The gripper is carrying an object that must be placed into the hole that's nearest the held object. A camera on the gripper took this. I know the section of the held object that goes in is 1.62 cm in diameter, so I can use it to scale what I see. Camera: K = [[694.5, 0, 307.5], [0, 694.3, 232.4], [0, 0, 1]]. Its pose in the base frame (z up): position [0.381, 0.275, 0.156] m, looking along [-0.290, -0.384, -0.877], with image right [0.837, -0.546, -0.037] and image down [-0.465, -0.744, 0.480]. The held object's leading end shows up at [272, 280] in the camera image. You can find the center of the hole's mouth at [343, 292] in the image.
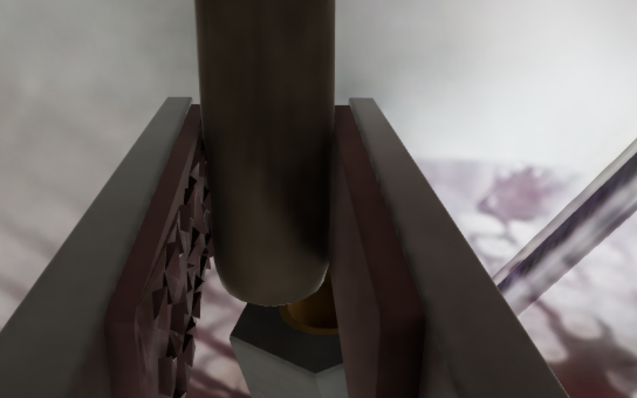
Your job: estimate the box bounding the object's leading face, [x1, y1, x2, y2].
[219, 253, 324, 312]
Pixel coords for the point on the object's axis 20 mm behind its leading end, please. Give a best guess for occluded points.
[269, 149]
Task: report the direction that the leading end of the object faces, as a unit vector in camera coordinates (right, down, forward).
[0.00, 0.86, 0.50]
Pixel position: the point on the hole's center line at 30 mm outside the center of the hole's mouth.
[289, 98]
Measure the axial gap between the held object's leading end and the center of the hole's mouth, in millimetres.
6
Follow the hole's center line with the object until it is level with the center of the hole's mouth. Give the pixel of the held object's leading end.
[283, 313]
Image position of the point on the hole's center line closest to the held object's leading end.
[334, 258]
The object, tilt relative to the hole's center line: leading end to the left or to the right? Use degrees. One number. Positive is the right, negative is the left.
-14
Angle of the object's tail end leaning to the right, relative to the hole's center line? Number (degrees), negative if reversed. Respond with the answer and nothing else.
14
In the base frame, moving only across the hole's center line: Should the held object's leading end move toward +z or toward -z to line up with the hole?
-z
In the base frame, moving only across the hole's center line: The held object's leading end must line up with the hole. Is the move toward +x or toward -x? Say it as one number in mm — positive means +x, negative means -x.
8
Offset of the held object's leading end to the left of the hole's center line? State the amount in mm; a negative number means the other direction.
9
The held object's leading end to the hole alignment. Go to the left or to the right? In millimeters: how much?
9 mm right
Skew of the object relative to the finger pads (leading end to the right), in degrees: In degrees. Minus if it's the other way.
1
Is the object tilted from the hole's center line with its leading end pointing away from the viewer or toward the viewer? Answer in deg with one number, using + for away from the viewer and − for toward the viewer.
5
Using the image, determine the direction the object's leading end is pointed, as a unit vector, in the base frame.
[-0.55, -0.83, -0.03]
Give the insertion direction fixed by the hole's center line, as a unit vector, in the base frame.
[-0.32, -0.95, 0.00]
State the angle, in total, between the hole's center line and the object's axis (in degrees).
15
